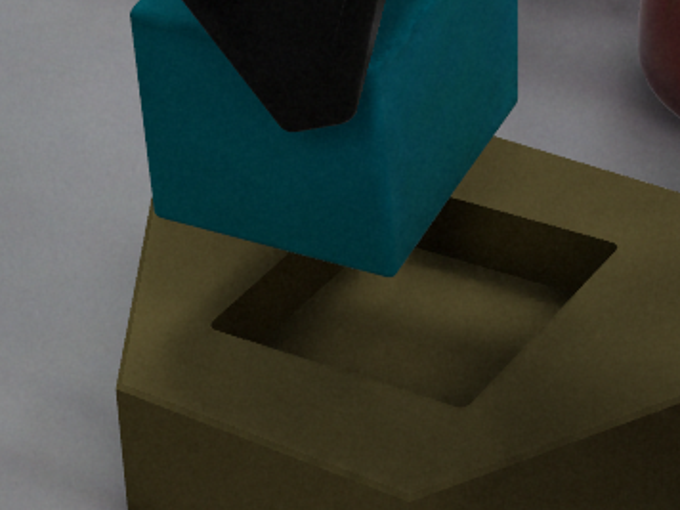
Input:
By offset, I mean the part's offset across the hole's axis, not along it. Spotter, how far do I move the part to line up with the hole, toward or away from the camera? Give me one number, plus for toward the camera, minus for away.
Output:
+5 mm

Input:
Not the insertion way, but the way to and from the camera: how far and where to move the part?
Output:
5 mm closer to the camera

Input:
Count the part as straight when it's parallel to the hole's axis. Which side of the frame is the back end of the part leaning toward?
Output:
Left

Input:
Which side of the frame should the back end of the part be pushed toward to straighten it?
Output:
Right

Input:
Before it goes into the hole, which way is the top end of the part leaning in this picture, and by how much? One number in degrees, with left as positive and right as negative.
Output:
2.5°

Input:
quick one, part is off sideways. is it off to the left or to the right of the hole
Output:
to the left

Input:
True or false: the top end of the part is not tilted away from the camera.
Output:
True

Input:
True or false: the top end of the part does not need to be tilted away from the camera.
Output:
False

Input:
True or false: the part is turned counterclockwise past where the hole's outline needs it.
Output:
True
